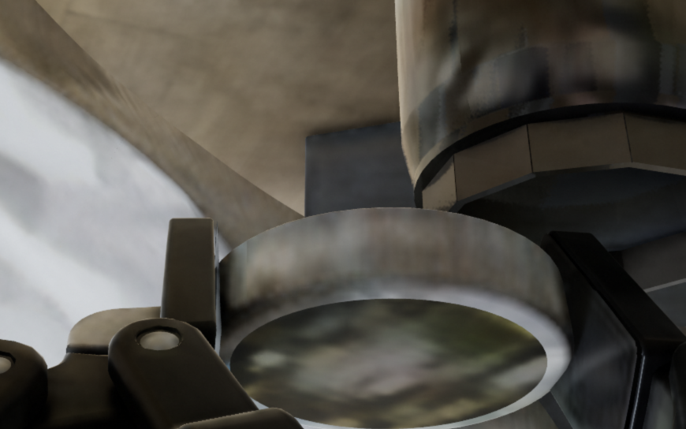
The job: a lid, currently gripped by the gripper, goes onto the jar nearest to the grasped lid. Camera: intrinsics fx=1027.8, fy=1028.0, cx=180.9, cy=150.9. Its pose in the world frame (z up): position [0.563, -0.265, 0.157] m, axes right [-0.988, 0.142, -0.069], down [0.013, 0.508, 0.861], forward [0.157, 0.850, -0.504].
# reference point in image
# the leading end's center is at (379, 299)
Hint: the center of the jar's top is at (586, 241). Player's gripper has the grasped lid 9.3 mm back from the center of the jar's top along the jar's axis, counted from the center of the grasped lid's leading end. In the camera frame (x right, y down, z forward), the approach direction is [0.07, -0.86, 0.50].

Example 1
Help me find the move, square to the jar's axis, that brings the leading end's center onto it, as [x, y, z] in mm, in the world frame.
[-31.7, -1.4, 0.0]

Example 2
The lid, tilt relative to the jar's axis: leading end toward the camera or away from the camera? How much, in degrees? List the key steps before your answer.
Leading end at (379, 299)
10 mm back along its center line: (382, 359)
If it were straight, that would be at (381, 361)
The difference has a component of 2.1 px toward the camera
At about 2.36 px/mm, that's 2.1 / 2.36 = 0.9 mm
Its tail end leans asin(0.9 / 10) = 5° that way, so its leading end points away from the camera
Final answer: Away, 5 degrees

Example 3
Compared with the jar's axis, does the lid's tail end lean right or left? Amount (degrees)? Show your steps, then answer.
Leading end at (379, 299)
10 mm back along its center line: (382, 359)
If it were straight, that would be at (381, 361)
The difference has a component of 2.5 px right
At about 6.73 px/mm, that's 2.5 / 6.73 = 0.4 mm
Its tail end leans asin(0.4 / 10) = 2° that way, so its leading end points left
Final answer: Right, 2 degrees

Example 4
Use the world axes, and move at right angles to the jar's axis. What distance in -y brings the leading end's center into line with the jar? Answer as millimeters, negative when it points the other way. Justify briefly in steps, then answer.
Move right ≈ 31.6 mm, along [-0.99, -0.14, 0.00]
Move away from the camera ≈ 2.9 mm, along [-0.14, 0.99, 0.00]
y: 31.6 × -0.14 + 2.9 × 0.99 = -1.6 mm
Final answer: 1.6

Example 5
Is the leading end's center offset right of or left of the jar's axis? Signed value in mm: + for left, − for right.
31.6

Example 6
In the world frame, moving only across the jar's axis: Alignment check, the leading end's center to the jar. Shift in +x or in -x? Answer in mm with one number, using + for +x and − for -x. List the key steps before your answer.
Move right ≈ 31.6 mm, along [-0.99, -0.14, 0.00]
Move away from the camera ≈ 2.9 mm, along [-0.14, 0.99, 0.00]
x: 31.6 × -0.99 + 2.9 × -0.14 = -31.7 mm
Final answer: -31.7

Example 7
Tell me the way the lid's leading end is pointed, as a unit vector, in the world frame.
[0.02, 0.09, -1.00]

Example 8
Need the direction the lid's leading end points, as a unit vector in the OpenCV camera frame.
[0.06, -0.81, 0.58]

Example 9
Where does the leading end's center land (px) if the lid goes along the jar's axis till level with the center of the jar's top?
(377, 244)
